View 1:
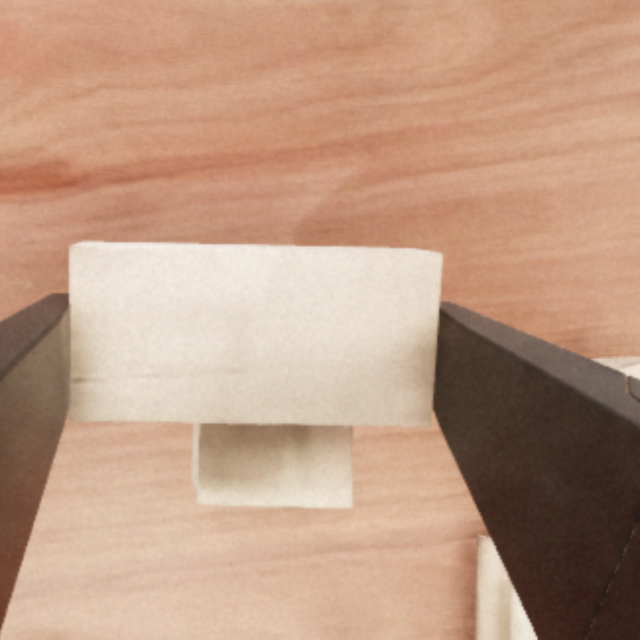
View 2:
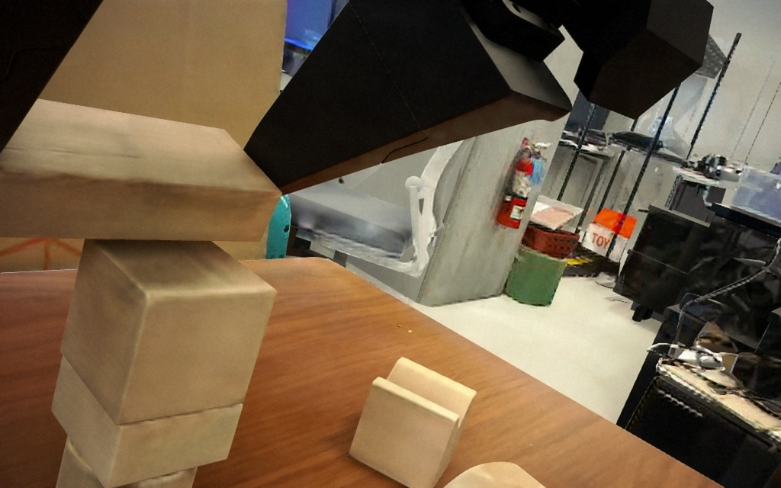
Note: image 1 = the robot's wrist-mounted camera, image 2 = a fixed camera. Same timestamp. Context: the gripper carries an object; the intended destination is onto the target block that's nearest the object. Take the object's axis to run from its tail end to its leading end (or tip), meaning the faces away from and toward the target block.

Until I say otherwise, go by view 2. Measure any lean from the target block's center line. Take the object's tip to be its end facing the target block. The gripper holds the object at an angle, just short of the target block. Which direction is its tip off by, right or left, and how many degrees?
Left, 7 degrees

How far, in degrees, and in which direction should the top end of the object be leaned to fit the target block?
7° to the left

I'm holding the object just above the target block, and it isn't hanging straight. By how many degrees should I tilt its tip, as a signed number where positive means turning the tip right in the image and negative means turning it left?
7°

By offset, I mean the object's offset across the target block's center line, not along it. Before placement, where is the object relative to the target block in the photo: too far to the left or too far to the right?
It's too far to the left.

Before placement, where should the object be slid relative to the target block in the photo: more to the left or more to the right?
It should be slid more to the right.

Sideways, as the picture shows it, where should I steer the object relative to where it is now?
Further right

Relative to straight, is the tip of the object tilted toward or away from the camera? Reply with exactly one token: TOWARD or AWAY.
AWAY

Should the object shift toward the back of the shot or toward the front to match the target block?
Toward the front

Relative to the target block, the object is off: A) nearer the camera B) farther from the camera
B

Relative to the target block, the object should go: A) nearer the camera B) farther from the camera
A
